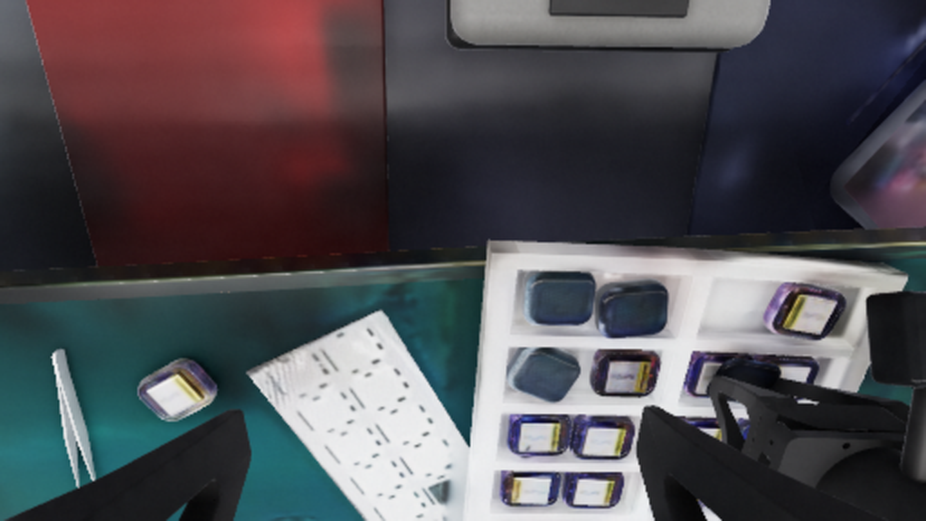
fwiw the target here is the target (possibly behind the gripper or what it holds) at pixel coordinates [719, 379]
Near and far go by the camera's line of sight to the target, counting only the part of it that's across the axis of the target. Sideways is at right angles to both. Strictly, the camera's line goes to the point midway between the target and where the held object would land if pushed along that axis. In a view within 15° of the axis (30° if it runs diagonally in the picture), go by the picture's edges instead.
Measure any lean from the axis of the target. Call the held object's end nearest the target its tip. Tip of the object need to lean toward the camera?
No
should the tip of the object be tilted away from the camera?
yes
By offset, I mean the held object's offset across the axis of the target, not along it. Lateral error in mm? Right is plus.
11.1 mm
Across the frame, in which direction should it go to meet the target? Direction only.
left
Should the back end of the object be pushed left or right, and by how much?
Right, 5°
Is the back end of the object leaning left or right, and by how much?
Left, 5°
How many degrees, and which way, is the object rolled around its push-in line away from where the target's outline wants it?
9° clockwise.
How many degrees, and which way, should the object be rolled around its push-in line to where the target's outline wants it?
9° counterclockwise.
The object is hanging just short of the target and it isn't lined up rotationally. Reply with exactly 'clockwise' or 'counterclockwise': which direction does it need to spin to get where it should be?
counterclockwise
